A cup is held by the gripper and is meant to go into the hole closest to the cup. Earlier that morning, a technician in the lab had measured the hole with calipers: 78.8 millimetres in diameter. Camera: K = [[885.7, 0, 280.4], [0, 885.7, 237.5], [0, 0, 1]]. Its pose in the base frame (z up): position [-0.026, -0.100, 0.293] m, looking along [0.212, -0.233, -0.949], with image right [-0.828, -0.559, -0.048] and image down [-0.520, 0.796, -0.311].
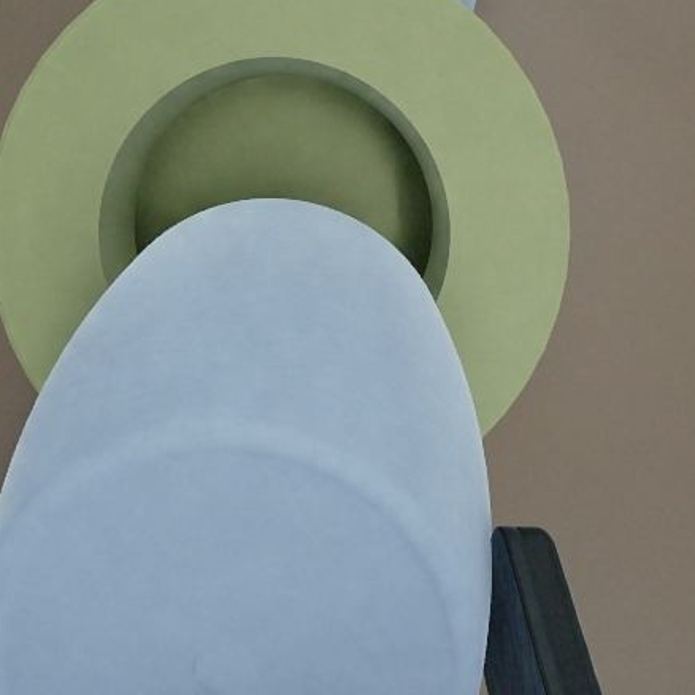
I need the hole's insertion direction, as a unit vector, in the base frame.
[0.20, -0.32, -0.93]
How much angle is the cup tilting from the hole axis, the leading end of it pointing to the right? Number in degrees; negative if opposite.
-1
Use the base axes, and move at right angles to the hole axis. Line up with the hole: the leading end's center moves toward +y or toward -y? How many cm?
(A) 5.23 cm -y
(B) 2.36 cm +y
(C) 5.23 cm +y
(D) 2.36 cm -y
D
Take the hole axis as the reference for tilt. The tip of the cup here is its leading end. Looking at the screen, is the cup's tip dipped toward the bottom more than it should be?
No
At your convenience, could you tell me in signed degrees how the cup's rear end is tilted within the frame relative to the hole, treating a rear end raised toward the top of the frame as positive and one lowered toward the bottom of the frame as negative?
-4°
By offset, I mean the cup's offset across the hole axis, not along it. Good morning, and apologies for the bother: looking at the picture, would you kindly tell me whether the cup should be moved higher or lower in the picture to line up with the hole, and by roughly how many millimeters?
Higher, by 30.4 mm
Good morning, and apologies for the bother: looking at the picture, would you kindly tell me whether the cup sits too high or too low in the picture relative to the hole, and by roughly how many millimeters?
Too low, by 30.4 mm
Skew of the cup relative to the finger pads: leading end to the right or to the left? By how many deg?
5° right
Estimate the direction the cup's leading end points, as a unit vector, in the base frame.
[0.25, -0.36, -0.90]
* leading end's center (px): (271, 374)
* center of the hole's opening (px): (272, 235)
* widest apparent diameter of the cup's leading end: 355 px
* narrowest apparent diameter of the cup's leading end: 342 px
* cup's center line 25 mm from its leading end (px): (265, 412)
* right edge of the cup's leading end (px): (450, 376)
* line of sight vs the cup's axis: 17°
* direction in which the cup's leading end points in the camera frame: [0.04, -0.14, 0.99]
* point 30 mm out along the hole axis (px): (261, 245)
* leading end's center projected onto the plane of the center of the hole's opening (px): (273, 369)
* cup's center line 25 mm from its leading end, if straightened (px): (261, 403)
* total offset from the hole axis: 3.04 cm
